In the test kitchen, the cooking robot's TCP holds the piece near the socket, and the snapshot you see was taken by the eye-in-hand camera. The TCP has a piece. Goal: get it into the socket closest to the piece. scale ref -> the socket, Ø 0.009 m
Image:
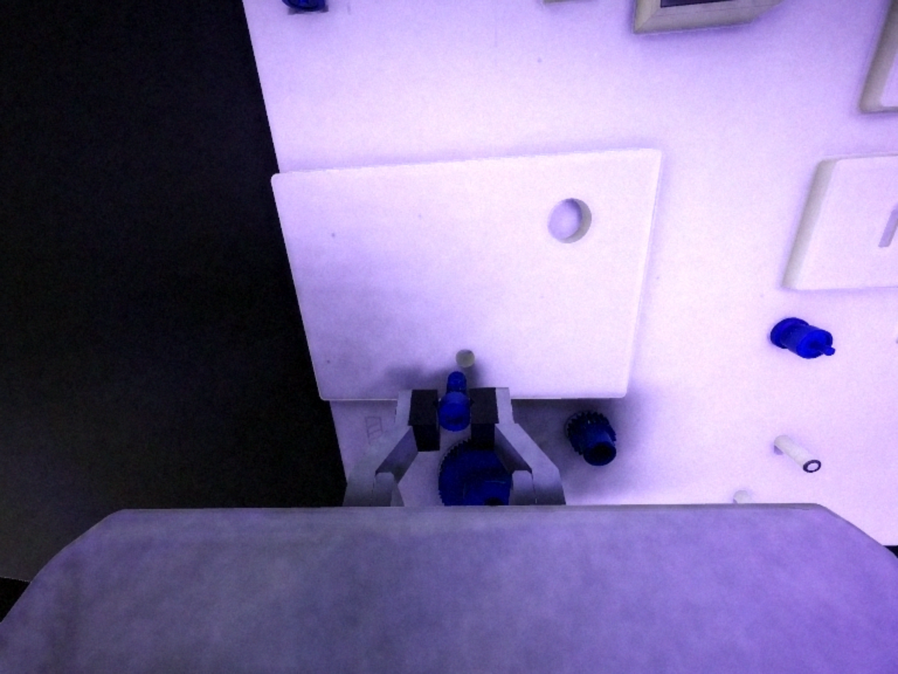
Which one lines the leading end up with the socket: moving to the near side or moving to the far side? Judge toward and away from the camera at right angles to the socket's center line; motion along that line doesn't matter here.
near side
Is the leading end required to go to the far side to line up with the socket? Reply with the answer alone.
no
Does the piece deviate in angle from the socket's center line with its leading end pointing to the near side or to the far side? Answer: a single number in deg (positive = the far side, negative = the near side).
+0.3
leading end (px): (457, 379)
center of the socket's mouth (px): (465, 358)
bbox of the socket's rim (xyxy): [455, 349, 474, 366]
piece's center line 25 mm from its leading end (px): (455, 412)
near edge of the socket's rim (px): (466, 349)
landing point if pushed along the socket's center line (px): (458, 367)
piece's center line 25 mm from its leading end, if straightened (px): (453, 412)
